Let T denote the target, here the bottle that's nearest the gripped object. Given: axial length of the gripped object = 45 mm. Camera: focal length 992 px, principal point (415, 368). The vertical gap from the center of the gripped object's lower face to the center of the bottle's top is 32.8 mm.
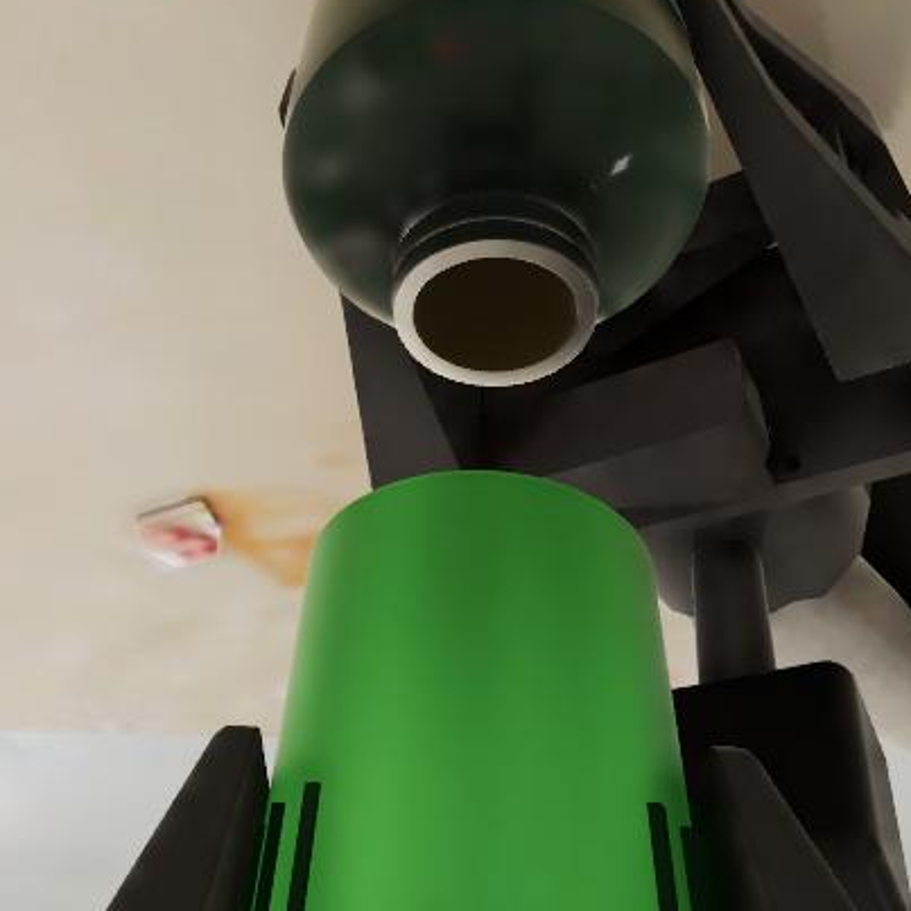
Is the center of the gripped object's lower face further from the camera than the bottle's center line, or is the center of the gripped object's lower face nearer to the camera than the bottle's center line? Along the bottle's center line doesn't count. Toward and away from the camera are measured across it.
further
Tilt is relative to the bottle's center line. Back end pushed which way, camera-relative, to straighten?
Away from the camera.
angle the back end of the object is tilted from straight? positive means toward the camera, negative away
+6°
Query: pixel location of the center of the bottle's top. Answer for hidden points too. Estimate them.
(494, 322)
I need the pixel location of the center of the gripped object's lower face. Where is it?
(479, 582)
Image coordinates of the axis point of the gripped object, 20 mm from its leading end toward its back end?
(476, 762)
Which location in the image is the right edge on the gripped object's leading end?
(652, 585)
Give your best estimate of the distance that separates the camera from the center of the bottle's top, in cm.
12.4 cm
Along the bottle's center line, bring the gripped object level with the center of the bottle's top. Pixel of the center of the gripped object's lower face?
(479, 357)
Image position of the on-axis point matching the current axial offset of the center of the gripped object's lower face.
(497, 551)
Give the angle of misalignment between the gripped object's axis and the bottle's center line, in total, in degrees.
6°
